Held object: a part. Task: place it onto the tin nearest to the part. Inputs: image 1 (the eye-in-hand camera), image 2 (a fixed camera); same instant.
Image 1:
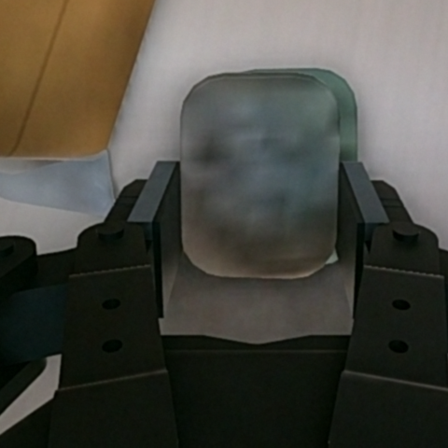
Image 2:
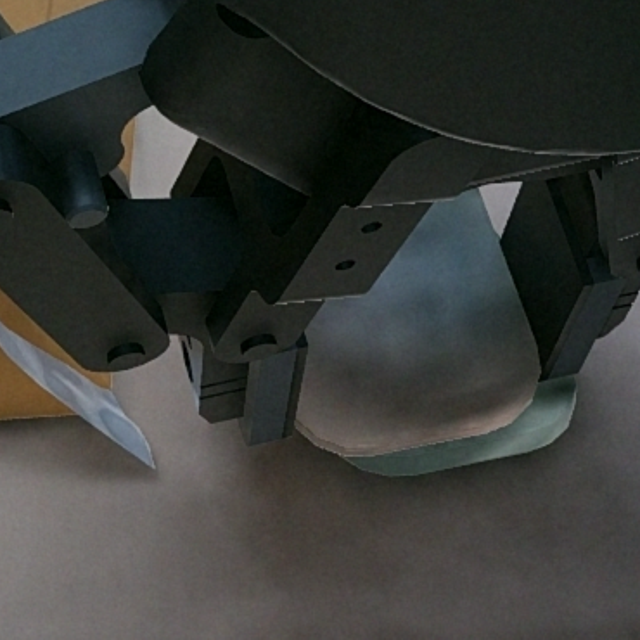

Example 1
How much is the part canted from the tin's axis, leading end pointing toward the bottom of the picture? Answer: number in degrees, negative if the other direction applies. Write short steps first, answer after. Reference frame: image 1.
Leading end at [259, 174]
10 mm back along its center line: [258, 188]
If it were straight, that would be at [259, 175]
The difference has a component of 13.6 px toward the bottom of the picture
At about 4.29 px/mm, that's 13.6 / 4.29 = 3.2 mm
Its tail end leans asin(3.2 / 10) = 19° that way, so its leading end points toward the top of the picture
Answer: -19
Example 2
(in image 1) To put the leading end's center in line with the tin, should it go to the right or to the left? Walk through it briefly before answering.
Leading end at [259, 174], tin at [286, 164]
Gap along the axis ≈ 10.5 mm
Pushed straight on, it lands at [259, 174]
Its miss has a component of 27.0 px to the left
Scale that way ≈ 3.71 px/mm
Offset = 27.0 / 3.71 = 7.3 mm
Answer: Right
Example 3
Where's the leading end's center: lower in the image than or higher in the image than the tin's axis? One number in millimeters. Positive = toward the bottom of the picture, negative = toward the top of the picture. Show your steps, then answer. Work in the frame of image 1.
Leading end at [259, 174], tin at [286, 164]
Gap along the axis ≈ 10.5 mm
Pushed straight on, it lands at [259, 174]
Its miss has a component of 9.8 px toward the bottom of the picture
Scale that way ≈ 3.74 px/mm
Offset = 9.8 / 3.74 = 2.6 mm
Answer: 2.6
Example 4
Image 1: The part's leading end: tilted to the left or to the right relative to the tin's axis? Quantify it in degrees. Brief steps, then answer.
Leading end at [259, 174]
10 mm back along its center line: [258, 188]
If it were straight, that would be at [259, 175]
The difference has a component of 0.3 px to the left
At about 4.24 px/mm, that's 0.3 / 4.24 = 0.1 mm
Its tail end leans asin(0.1 / 10) = 1° that way, so its leading end points to the right
Answer: 1° right
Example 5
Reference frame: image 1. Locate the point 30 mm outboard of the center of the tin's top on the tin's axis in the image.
[292, 163]
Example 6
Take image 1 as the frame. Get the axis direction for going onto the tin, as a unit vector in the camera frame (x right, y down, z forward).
[-0.02, 0.13, 0.99]
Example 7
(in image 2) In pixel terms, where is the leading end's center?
[380, 294]
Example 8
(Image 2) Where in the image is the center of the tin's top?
[419, 322]
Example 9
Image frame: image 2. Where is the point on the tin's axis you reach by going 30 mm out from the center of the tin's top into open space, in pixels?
[422, 177]
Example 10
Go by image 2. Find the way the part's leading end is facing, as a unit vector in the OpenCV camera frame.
[-0.02, 0.48, 0.87]
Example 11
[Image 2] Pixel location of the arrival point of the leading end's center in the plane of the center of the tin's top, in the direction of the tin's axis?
[380, 343]
